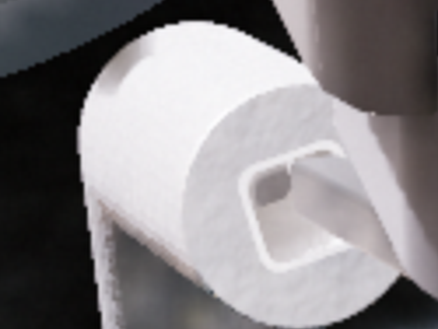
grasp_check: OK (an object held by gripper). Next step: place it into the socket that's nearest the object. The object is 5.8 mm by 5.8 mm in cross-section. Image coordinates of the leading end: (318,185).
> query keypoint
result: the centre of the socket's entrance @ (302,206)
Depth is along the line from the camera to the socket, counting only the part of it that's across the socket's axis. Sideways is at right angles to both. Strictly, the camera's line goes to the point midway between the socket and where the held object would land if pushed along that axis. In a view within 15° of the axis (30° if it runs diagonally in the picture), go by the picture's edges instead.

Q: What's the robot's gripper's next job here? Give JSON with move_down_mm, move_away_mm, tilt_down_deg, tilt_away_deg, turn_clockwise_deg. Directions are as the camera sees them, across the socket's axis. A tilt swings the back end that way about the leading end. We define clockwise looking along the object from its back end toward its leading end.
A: {"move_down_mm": 2.6, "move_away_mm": 3.1, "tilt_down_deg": 1, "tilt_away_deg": 1, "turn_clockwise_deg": -12}
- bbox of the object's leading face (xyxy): [287, 152, 349, 217]
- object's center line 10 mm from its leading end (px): (341,197)
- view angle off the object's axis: 15°
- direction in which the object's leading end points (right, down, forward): [-0.23, -0.13, 0.97]
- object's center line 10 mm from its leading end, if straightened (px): (342,200)
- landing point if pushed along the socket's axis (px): (291,169)
